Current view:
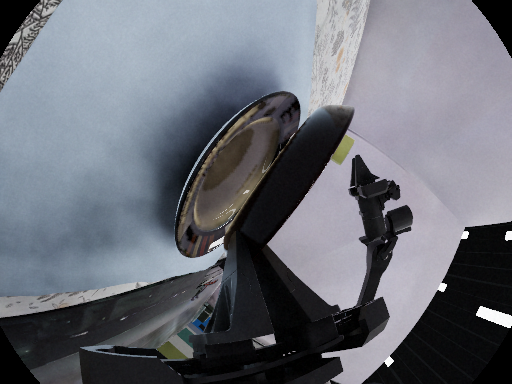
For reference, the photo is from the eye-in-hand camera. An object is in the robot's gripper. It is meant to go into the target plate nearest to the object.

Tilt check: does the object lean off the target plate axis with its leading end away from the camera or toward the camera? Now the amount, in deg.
toward, 12°
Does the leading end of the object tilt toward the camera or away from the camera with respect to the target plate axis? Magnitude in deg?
toward, 12°
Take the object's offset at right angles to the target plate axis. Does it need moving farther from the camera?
Yes.
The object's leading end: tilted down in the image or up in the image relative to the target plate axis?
up
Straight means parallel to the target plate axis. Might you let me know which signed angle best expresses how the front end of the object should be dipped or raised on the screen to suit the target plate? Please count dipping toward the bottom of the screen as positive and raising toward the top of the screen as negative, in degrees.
+2°
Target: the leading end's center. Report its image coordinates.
(270, 171)
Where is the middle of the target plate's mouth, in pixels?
(250, 181)
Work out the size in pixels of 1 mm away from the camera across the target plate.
0.3
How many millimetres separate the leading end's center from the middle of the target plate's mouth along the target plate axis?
22 mm
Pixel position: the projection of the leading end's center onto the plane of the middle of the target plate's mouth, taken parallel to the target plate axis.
(253, 159)
